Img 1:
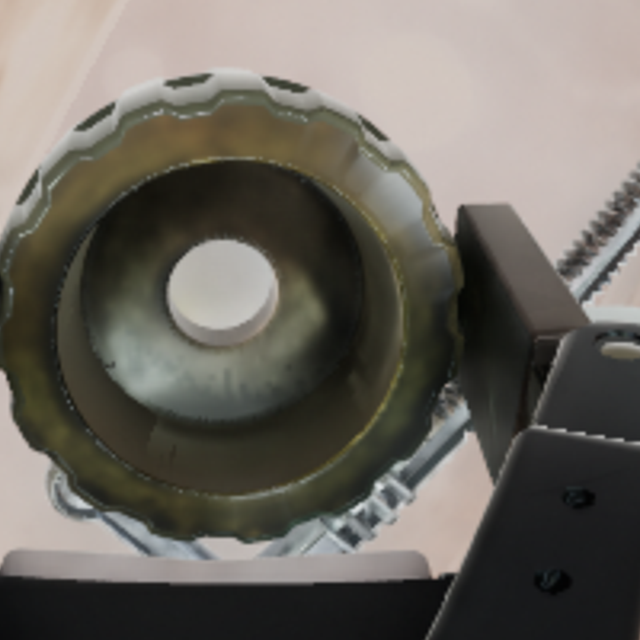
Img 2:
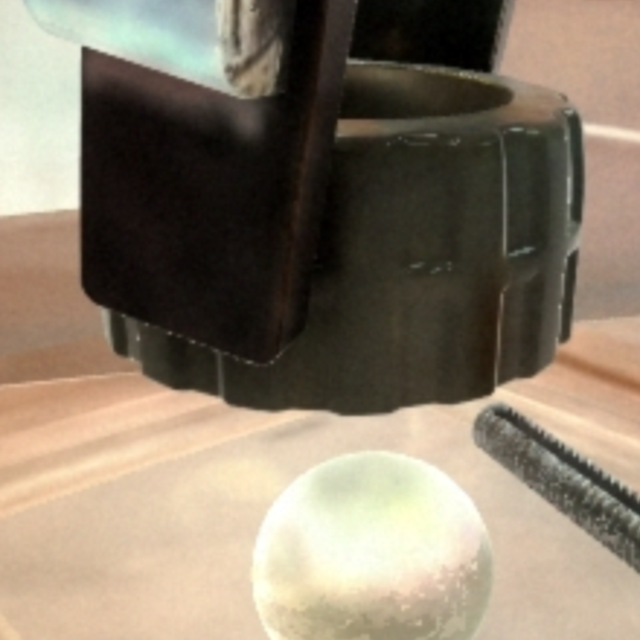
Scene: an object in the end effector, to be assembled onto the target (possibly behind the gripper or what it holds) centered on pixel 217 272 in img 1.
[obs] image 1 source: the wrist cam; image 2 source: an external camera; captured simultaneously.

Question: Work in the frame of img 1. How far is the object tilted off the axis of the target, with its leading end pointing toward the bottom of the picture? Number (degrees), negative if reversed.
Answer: 1
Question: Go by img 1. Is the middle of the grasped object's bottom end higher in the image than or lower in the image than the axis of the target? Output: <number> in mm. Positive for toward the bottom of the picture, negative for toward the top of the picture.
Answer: -4.9
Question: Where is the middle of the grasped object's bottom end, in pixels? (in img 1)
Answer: (219, 277)
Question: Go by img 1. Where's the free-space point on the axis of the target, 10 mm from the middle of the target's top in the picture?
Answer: (221, 287)
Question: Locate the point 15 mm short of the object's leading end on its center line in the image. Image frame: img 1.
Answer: (225, 303)
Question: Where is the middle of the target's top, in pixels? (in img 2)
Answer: (377, 469)
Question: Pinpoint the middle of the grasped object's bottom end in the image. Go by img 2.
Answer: (344, 318)
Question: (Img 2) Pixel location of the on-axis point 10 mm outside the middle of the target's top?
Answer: (378, 407)
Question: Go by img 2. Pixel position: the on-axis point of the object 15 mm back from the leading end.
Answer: (342, 207)
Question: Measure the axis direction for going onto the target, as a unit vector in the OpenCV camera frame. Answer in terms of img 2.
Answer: [-0.06, 0.88, 0.47]
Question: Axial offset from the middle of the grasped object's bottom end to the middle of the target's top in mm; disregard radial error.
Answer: 22.8 mm
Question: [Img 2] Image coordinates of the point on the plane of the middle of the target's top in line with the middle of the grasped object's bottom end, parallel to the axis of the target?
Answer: (342, 466)
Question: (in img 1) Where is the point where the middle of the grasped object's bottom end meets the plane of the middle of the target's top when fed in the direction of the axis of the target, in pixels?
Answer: (211, 243)
